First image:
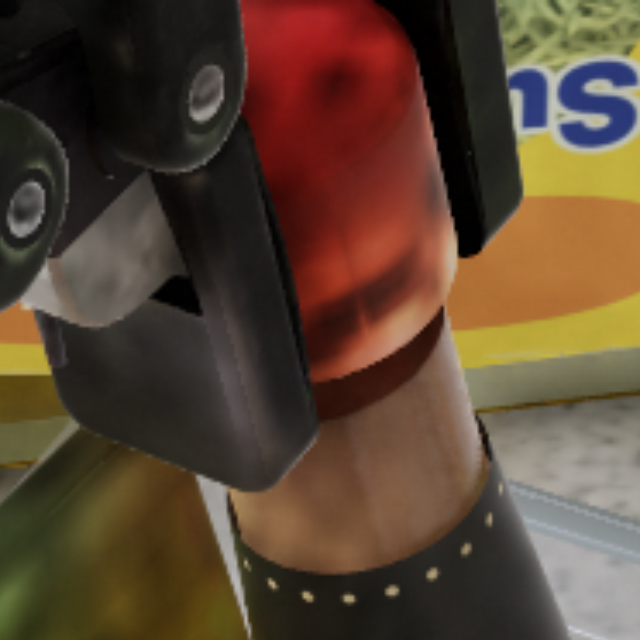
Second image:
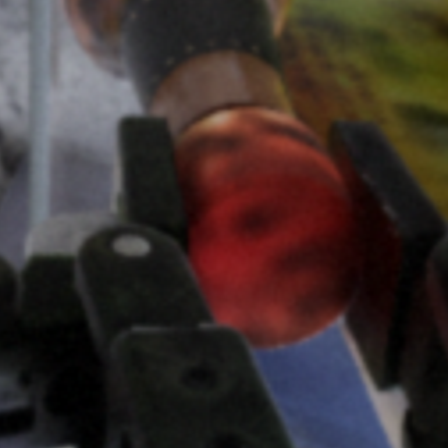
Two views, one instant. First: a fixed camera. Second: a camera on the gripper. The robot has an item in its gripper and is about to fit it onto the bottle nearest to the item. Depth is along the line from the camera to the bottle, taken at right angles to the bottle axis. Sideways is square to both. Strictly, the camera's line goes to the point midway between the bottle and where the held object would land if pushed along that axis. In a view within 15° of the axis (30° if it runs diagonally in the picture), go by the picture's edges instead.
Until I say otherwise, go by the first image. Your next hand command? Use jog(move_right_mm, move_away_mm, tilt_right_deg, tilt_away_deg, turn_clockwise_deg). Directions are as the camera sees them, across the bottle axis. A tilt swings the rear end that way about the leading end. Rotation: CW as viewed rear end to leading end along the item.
jog(0.0, -0.3, -3, 2, 0)
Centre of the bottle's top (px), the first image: [314, 331]
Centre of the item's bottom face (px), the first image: [296, 272]
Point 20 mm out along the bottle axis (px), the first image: [259, 148]
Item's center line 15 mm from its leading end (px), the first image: [267, 134]
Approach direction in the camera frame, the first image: [0.31, 0.65, 0.69]
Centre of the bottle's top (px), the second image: [237, 167]
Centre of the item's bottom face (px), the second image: [243, 190]
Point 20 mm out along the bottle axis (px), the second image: [262, 241]
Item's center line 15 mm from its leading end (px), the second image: [261, 241]
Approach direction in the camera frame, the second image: [0.00, -0.46, 0.89]
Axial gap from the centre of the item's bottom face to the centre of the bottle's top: 6.4 mm
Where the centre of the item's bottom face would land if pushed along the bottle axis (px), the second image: [236, 168]
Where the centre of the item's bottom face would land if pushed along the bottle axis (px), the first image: [313, 329]
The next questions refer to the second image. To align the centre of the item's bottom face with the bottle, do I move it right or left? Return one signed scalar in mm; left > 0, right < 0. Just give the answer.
-0.3
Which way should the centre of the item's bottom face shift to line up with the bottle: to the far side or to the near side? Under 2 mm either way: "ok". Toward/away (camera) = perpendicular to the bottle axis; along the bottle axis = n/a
ok
